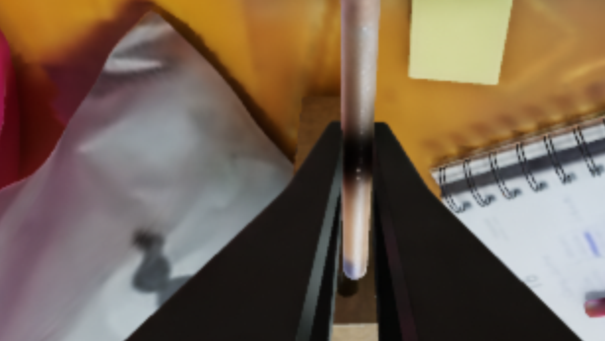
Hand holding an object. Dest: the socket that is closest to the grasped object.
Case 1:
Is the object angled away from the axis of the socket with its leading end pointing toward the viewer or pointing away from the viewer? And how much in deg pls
away, 6°
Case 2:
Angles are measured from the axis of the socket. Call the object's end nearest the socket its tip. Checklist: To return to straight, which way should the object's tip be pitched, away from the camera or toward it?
The tip should be pitched 6° toward the camera.
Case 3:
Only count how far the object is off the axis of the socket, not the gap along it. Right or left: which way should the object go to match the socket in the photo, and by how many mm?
Left, 2 mm
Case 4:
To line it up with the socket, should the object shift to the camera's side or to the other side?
the camera's side
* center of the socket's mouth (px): (346, 283)
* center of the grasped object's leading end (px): (354, 269)
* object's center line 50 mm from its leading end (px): (356, 167)
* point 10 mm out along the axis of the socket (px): (347, 263)
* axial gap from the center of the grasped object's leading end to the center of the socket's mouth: 3 mm
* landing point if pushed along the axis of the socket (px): (354, 275)
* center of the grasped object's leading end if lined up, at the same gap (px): (347, 277)
